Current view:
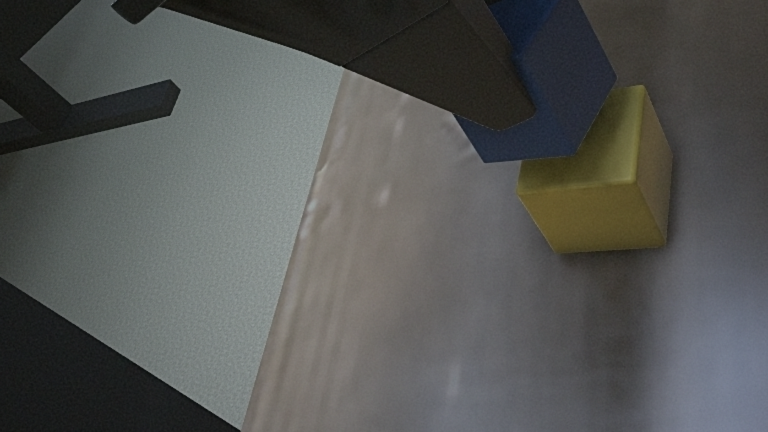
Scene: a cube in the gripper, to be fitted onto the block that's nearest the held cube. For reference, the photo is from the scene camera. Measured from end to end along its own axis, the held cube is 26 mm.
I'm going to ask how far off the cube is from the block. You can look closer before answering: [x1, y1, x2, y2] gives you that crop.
[370, 20, 690, 340]
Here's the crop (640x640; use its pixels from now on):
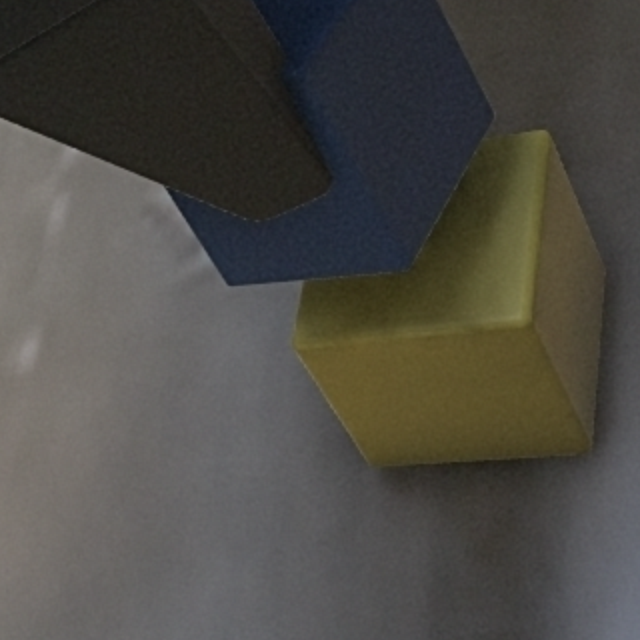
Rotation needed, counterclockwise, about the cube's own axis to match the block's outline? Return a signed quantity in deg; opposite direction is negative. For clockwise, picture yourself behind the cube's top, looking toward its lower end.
12
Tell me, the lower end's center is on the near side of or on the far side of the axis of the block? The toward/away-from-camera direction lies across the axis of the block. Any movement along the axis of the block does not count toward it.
Far side
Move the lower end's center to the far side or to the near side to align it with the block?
Near side
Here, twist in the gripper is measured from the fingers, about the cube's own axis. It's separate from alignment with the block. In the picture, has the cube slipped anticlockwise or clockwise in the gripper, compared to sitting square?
clockwise
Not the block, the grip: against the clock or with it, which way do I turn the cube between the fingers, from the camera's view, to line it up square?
against
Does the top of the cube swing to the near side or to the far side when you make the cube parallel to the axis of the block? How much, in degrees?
15 degrees to the near side
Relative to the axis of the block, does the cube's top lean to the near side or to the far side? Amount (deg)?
15 degrees to the far side
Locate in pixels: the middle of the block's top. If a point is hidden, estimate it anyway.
[418, 235]
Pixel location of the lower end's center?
[361, 204]
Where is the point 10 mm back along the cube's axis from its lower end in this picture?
[321, 134]
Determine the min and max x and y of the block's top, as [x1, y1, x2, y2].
[286, 123, 550, 346]
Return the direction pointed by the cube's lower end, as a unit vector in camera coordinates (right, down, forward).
[0.52, 0.70, 0.48]
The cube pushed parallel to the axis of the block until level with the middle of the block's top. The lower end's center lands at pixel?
[384, 246]
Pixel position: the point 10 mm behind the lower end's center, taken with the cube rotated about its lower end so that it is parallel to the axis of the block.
[329, 145]
